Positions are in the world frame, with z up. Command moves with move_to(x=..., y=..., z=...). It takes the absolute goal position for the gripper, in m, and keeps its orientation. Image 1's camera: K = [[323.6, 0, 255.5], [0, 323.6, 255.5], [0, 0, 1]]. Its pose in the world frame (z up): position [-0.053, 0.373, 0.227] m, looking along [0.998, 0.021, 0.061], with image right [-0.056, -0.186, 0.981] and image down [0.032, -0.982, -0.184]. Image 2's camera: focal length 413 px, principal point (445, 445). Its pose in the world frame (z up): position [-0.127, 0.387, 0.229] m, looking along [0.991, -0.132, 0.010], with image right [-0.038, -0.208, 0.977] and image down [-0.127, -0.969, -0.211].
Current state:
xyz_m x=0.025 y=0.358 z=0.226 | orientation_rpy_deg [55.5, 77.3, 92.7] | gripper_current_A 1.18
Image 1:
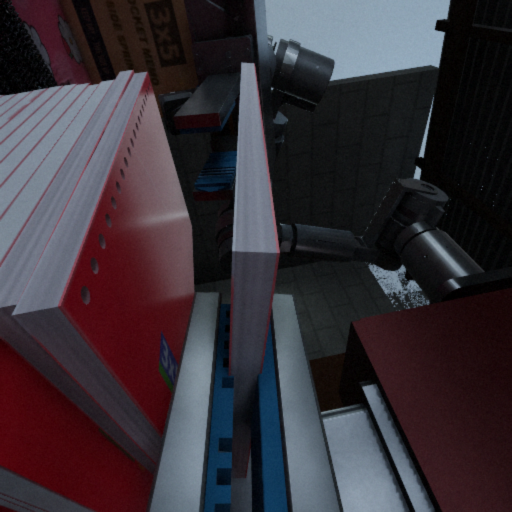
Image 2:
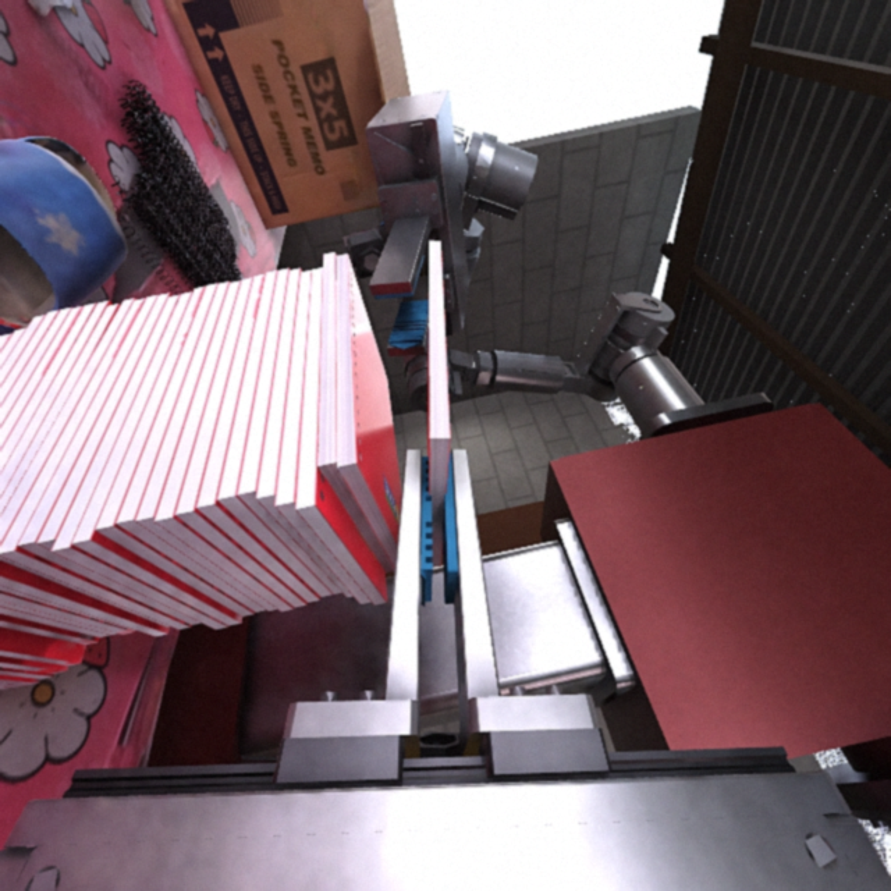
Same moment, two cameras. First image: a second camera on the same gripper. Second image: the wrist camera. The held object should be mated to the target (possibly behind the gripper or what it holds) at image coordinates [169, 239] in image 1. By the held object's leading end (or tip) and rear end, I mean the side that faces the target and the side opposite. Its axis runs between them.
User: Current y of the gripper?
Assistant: 0.358 m
